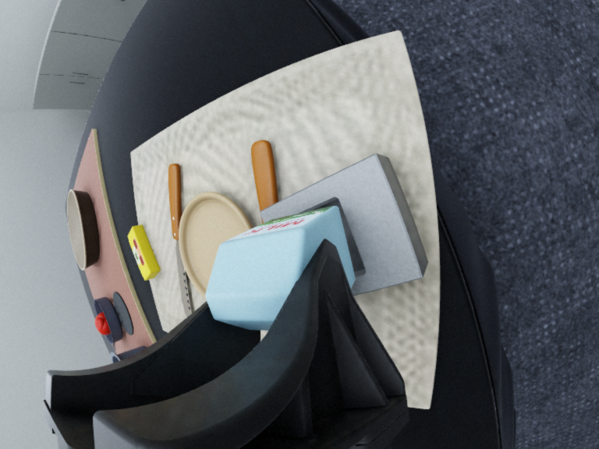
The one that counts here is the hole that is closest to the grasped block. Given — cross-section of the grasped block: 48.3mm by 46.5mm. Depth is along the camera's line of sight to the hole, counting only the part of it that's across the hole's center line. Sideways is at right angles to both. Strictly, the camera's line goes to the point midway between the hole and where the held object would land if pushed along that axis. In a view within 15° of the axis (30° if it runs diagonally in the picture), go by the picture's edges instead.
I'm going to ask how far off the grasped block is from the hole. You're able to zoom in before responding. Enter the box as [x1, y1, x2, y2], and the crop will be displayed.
[150, 140, 450, 440]
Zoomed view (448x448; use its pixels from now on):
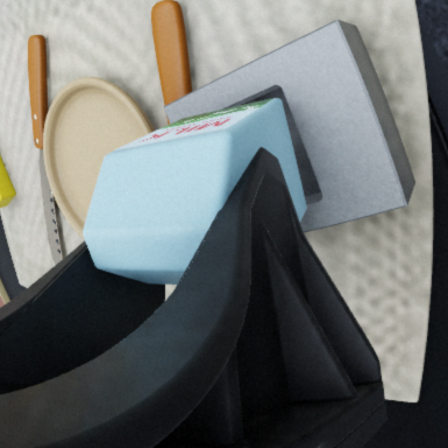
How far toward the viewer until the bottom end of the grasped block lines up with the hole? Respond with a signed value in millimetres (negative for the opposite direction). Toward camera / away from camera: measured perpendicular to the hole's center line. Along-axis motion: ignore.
0.2
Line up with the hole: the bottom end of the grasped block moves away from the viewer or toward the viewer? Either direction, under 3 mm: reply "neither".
neither
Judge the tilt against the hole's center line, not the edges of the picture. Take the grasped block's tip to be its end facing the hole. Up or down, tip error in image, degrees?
Up 7.9°
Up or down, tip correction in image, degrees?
Down 7.9°
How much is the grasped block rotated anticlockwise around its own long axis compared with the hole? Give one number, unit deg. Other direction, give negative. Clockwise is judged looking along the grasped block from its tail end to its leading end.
-10.5
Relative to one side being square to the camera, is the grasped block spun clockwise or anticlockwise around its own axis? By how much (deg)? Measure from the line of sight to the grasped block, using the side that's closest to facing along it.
Clockwise, 30.8 deg
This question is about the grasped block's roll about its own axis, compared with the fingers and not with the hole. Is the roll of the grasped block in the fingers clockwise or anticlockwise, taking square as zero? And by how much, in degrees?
Clockwise, 9.8 deg
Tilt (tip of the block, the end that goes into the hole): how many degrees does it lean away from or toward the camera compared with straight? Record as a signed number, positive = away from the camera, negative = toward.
6.2°
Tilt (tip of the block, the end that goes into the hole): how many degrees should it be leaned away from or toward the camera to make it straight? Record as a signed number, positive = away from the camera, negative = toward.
-6.2°
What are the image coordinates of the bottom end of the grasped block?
(243, 163)
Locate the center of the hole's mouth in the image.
(253, 159)
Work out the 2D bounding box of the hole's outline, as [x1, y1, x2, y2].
[191, 82, 324, 224]
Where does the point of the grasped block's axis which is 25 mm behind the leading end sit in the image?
(220, 184)
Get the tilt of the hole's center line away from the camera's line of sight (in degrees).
31.0 deg
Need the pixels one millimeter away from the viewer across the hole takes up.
2.0
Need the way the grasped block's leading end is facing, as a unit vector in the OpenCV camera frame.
[0.38, -0.23, 0.89]
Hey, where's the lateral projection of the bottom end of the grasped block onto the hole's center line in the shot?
(244, 163)
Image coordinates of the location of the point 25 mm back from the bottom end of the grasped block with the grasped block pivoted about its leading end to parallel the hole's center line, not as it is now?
(210, 178)
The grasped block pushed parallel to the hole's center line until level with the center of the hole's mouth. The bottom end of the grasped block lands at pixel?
(252, 158)
